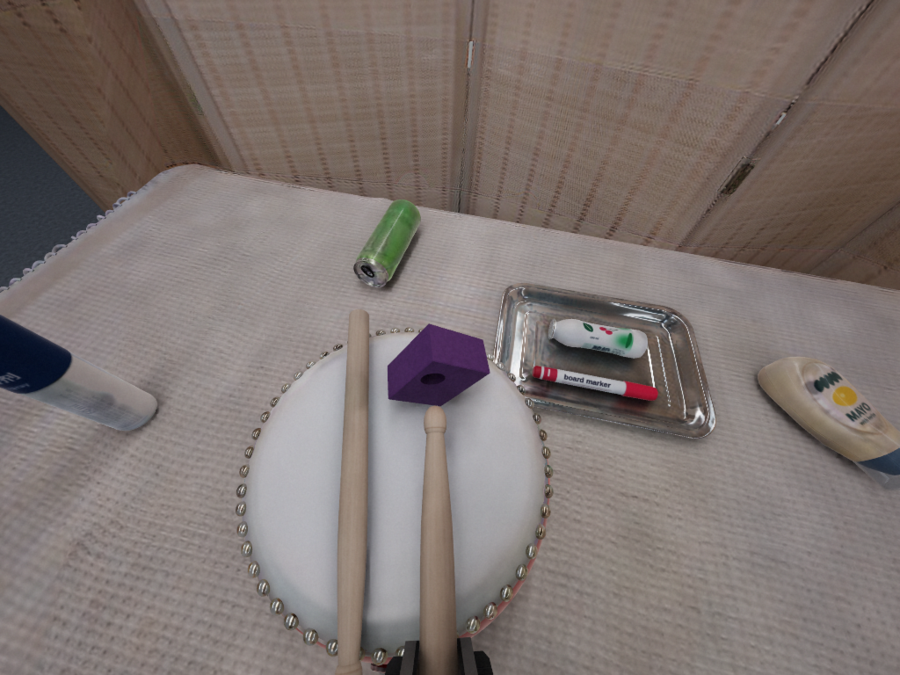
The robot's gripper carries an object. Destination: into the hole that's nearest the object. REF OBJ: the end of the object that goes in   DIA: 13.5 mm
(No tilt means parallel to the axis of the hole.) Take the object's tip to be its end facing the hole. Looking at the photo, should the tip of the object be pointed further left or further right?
It should be pointed further left.

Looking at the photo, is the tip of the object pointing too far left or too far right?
It's pointing too far right.

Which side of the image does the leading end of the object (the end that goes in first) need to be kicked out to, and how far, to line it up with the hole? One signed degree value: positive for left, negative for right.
5.1°

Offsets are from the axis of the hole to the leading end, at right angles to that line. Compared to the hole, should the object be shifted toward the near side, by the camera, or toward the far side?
Toward the near side, 2 mm.

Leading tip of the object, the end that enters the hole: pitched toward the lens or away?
Toward the lens

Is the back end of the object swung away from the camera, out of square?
Yes

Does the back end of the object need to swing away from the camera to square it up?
No
